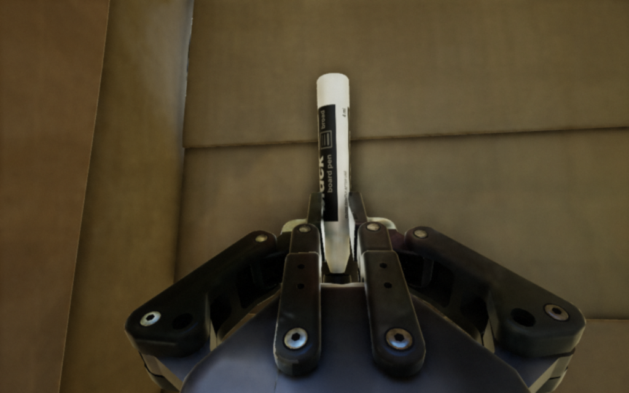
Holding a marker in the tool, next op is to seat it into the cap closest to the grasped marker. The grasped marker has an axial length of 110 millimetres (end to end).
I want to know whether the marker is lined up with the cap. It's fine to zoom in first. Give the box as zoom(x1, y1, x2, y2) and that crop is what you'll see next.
zoom(290, 200, 390, 300)
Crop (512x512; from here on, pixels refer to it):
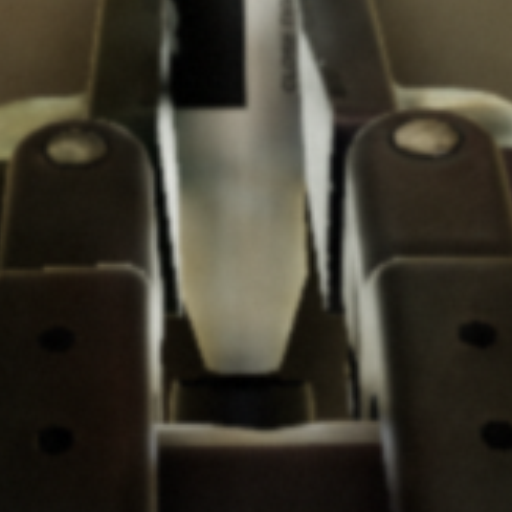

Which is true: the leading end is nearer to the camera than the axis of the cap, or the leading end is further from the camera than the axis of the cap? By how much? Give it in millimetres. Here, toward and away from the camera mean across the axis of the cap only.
Can't tell exactly from this view: probably between 4.0 mm nearer and 12.0 mm further. A closer look or another angle would help.

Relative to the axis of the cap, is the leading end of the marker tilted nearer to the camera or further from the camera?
Further

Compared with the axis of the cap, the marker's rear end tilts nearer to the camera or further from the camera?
Nearer

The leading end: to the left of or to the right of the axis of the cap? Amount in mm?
Right, 0.2 mm

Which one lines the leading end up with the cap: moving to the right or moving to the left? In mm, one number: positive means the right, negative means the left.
-0.2
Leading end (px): (242, 366)
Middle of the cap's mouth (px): (241, 385)
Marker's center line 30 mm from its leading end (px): (236, 92)
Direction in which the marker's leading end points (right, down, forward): [0.02, 1.00, -0.05]
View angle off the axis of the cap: 85.2 degrees
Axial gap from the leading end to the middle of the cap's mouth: 1.9 mm
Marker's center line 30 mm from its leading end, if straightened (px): (237, 93)
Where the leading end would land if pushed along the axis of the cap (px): (243, 383)
